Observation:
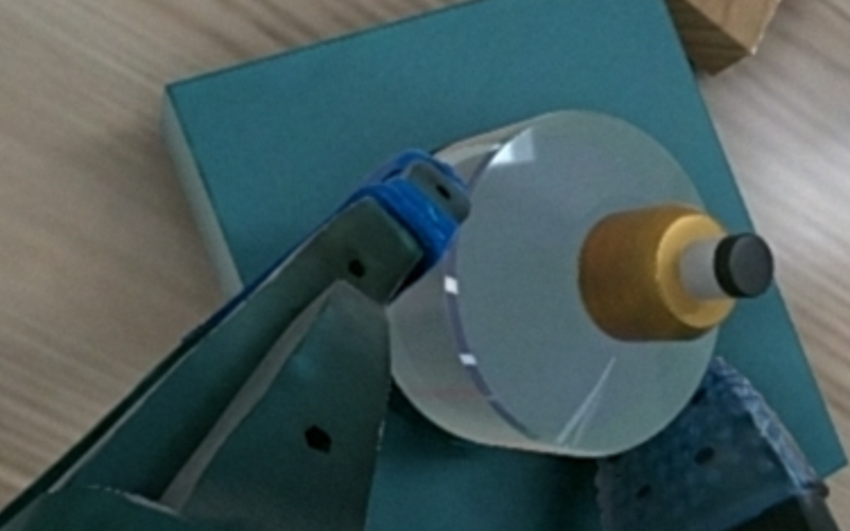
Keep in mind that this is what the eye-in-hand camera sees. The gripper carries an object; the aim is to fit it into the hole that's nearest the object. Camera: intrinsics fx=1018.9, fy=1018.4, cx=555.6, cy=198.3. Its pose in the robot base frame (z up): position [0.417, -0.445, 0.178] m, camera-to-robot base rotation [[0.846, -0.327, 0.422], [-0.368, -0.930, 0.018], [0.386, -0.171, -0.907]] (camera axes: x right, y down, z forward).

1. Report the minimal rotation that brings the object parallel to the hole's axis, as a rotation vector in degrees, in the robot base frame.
[-7, -11, 0]

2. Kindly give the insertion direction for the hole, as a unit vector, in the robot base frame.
[0.00, 0.00, -1.00]

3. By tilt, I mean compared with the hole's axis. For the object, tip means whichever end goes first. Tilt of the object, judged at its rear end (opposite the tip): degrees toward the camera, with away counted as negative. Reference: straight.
-12°

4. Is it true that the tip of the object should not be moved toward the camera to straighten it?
Yes

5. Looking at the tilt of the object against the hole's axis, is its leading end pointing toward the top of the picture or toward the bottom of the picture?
up

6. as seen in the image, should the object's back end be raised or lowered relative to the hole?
it should be raised.

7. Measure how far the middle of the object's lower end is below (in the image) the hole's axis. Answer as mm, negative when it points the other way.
0.1

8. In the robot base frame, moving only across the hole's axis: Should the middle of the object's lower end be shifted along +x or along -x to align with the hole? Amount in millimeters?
-x, 0.1 mm
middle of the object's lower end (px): (506, 287)
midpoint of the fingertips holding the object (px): (550, 248)
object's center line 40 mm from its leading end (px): (701, 269)
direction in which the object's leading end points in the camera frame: [-0.58, 0.12, 0.80]
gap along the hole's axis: 5.4 mm
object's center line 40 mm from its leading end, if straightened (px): (633, 254)
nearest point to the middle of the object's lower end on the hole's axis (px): (505, 287)
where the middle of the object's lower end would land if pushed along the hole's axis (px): (494, 291)
